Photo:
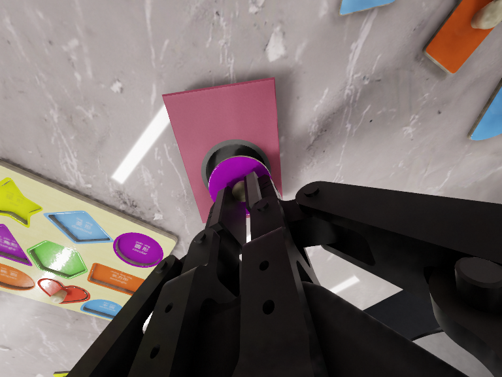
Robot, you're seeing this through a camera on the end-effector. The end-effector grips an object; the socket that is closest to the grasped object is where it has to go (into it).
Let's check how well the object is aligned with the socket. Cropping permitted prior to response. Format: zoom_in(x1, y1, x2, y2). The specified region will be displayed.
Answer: zoom_in(180, 110, 290, 220)
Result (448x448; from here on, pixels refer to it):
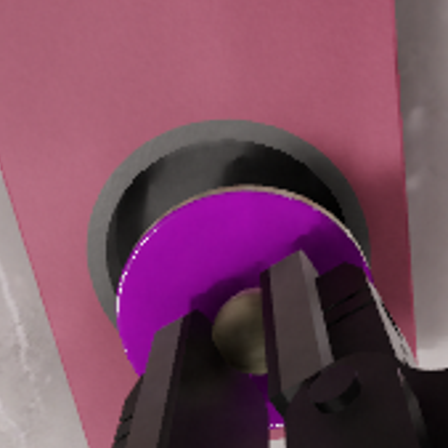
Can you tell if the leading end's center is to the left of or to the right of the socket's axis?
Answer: right
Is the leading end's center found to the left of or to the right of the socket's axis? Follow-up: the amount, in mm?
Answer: 3.9 mm right
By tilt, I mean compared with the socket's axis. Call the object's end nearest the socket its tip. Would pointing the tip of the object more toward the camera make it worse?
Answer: No
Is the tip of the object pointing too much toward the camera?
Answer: No
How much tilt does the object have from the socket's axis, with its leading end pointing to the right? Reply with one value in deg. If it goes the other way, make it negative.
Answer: 0
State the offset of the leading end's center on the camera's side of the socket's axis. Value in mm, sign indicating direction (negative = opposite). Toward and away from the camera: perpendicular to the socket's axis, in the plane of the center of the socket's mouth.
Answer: -3.7
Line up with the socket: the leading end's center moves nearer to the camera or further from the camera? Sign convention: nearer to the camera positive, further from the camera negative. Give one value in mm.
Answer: 3.7
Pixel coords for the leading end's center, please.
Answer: [248, 310]
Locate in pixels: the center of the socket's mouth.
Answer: [229, 262]
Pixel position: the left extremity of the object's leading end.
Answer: [119, 298]
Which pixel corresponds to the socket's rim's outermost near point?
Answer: [240, 139]
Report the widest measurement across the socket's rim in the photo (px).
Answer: 246
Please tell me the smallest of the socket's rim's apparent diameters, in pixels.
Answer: 227
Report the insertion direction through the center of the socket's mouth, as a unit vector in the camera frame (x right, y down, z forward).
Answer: [-0.02, -0.46, 0.89]
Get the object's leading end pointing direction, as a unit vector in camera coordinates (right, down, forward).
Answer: [-0.02, -0.42, 0.91]
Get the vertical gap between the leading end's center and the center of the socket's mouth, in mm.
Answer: 10.4
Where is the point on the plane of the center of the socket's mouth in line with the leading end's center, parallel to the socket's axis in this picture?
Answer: [250, 284]
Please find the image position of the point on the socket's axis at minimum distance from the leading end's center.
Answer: [226, 288]
